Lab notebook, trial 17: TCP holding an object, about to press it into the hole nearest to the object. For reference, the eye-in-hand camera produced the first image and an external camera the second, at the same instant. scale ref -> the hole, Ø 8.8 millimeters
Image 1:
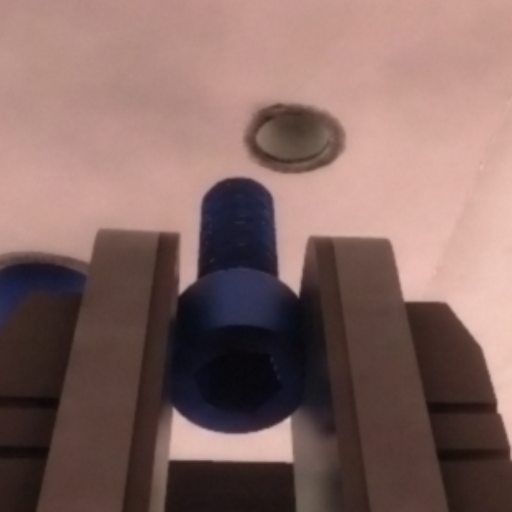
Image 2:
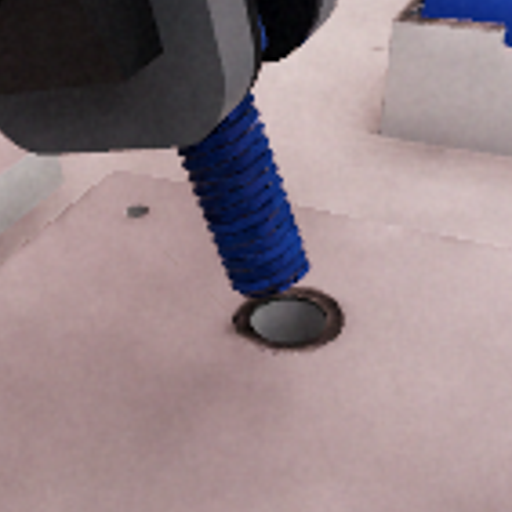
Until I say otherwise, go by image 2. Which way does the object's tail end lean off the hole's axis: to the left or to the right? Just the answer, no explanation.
left

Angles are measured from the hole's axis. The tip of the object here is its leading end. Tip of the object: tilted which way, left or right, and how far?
19° to the right

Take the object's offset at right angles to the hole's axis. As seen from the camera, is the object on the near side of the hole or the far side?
near

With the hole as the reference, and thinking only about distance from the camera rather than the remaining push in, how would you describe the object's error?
Closer to the camera than the target

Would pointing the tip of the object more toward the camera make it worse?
Yes

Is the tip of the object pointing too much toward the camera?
Yes

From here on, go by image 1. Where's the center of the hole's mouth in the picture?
[292, 140]

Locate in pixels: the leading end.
[237, 205]

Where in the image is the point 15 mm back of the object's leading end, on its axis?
[237, 288]

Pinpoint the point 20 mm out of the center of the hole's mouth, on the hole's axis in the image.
[296, 281]

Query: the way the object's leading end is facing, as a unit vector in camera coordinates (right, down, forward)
[-0.08, -0.48, 0.87]

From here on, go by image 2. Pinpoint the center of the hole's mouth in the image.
[288, 318]

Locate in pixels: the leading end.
[270, 276]

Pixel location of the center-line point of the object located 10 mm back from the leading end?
[236, 184]

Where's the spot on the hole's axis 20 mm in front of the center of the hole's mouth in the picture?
[294, 153]

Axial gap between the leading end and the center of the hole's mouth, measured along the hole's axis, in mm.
10.1 mm

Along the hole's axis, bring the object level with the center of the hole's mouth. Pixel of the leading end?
[270, 352]

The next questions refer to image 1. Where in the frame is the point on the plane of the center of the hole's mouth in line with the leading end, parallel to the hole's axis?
[239, 138]

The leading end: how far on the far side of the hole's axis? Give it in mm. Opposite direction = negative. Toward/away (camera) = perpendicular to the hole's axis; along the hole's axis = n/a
-0.3

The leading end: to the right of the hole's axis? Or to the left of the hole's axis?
left

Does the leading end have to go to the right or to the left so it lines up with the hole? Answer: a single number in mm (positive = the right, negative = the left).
6.4
